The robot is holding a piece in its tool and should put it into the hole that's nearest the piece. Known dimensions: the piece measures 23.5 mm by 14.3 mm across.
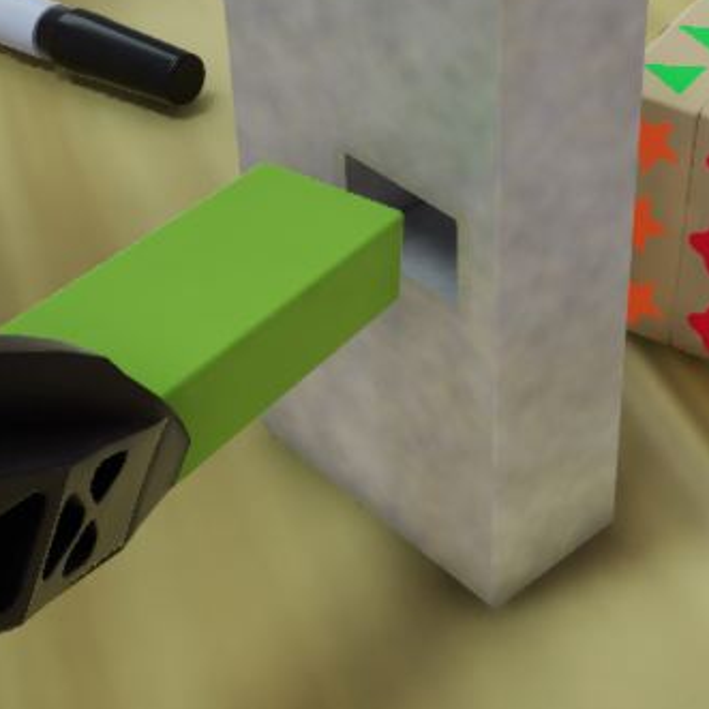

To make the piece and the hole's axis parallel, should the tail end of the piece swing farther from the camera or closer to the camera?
Farther
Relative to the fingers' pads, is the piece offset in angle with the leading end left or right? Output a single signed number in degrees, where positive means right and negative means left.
1
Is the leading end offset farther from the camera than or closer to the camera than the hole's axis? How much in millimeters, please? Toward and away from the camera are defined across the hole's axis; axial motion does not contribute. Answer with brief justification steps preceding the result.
Leading end at (333, 228), hole at (400, 229)
Gap along the axis ≈ 10.5 mm
Pushed straight in, it lands at (391, 200)
Its miss has a component of 5.0 px closer to the camera
Scale that way ≈ 3.67 px/mm
Offset = 5.0 / 3.67 = 1.4 mm
Answer: Closer, 1.4 mm
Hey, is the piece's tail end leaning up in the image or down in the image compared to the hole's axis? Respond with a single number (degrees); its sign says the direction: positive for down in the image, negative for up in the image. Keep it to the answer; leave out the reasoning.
7
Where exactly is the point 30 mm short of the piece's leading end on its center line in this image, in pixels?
(192, 331)
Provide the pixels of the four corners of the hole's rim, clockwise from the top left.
(344, 151), (457, 220), (457, 308), (348, 236)
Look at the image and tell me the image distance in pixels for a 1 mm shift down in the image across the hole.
6.9
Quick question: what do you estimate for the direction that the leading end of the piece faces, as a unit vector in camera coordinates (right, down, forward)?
[0.42, -0.40, 0.81]
